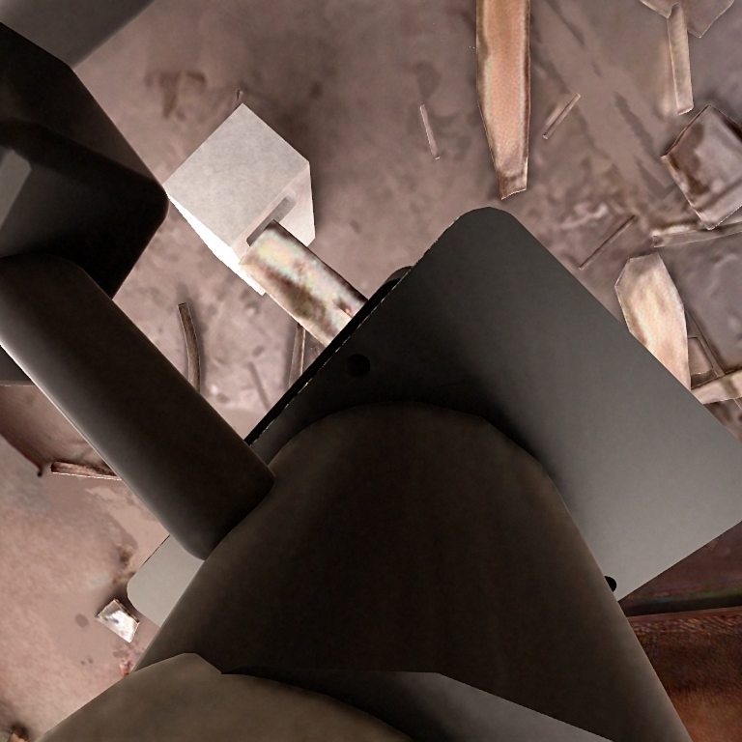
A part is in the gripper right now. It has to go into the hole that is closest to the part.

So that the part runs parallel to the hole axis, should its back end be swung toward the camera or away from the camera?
toward

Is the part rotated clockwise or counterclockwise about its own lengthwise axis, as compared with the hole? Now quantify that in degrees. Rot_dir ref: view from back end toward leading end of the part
counterclockwise, 4°

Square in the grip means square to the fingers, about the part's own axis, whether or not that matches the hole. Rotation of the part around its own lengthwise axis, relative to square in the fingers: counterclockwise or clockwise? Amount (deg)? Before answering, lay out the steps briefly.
Across its leading end, its midline runs from [236, 264] to [274, 220]
Square in the fingers, that would run from [239, 265] to [271, 218]
So it's rolled about 19° clockwise
Answer: clockwise, 19°

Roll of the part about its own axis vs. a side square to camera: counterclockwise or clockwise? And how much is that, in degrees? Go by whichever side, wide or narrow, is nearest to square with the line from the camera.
clockwise, 5°

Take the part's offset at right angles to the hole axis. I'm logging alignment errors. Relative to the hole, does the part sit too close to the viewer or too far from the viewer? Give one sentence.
It sits too close to the viewer.

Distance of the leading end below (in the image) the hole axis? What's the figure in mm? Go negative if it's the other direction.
10.5

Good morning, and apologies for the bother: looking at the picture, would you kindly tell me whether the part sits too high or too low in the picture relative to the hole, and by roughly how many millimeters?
Too low, by 10.5 mm
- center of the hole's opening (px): [272, 220]
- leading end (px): [255, 242]
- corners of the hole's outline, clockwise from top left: [294, 187], [297, 203], [252, 251], [245, 239]
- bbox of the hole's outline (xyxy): [245, 187, 297, 251]
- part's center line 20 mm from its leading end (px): [297, 278]
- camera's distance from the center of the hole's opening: 18.4 cm
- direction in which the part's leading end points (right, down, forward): [-0.76, -0.65, -0.09]
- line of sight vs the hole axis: 71°
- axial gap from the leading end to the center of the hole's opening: 4.0 mm
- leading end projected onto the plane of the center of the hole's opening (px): [246, 235]
